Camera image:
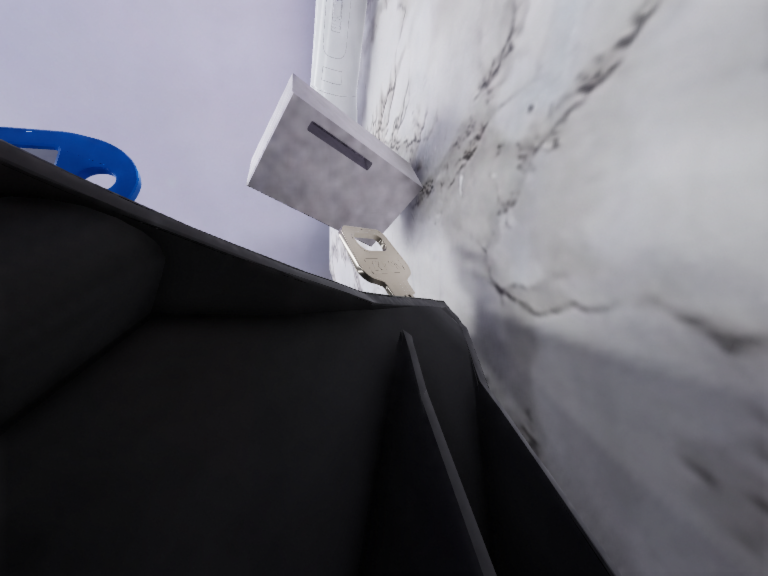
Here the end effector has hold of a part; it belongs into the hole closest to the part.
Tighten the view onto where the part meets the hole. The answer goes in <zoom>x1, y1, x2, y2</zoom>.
<zoom>240, 90, 480, 330</zoom>
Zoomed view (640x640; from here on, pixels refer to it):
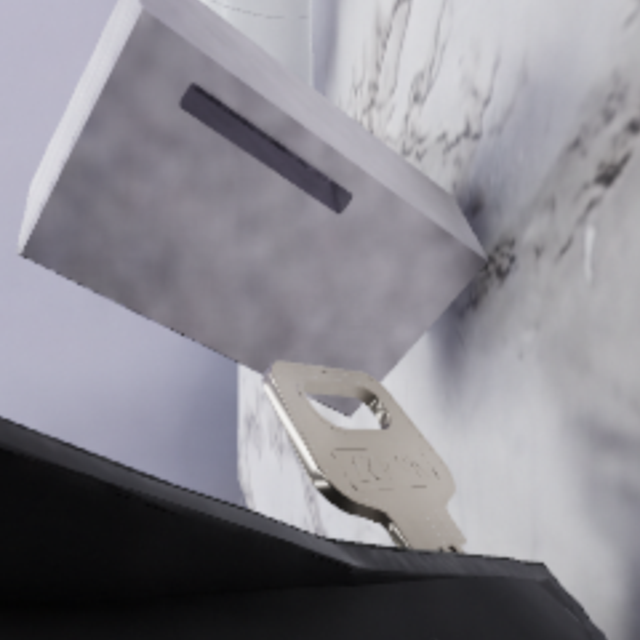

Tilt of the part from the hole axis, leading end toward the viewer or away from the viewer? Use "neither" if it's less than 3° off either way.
Toward

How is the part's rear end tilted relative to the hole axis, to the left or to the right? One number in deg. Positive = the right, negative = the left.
17.9

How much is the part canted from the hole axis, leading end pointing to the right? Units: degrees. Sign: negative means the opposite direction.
-17.9

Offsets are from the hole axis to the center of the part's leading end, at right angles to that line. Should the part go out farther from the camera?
No

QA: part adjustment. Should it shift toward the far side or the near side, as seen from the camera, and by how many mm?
Near side, 12.0 mm

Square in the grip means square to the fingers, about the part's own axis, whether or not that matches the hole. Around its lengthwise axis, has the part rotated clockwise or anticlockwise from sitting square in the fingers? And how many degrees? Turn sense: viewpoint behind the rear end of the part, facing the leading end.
Clockwise, 0.5°
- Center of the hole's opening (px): (271, 153)
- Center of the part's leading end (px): (319, 371)
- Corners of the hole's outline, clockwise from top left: (191, 81), (354, 195), (340, 215), (177, 105)
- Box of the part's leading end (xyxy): [254, 357, 373, 382]
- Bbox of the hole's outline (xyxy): [177, 81, 354, 215]
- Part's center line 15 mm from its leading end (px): (384, 469)
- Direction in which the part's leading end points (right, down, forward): [-0.52, -0.81, 0.26]
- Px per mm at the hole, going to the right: 7.3

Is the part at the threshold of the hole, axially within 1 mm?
No
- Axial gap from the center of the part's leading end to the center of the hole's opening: 33.4 mm
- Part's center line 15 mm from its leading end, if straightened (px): (339, 454)
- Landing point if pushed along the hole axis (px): (286, 235)
